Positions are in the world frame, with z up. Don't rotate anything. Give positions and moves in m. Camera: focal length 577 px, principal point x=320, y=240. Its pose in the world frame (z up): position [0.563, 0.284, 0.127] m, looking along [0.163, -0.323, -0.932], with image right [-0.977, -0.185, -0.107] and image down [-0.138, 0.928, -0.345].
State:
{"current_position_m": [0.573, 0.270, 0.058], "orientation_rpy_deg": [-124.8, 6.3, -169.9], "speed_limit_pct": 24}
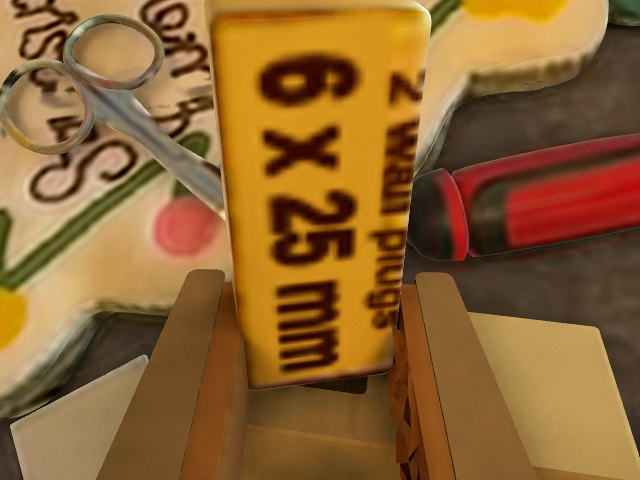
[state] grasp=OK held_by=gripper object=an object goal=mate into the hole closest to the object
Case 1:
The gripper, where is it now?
[0.573, 0.270, 0.058]
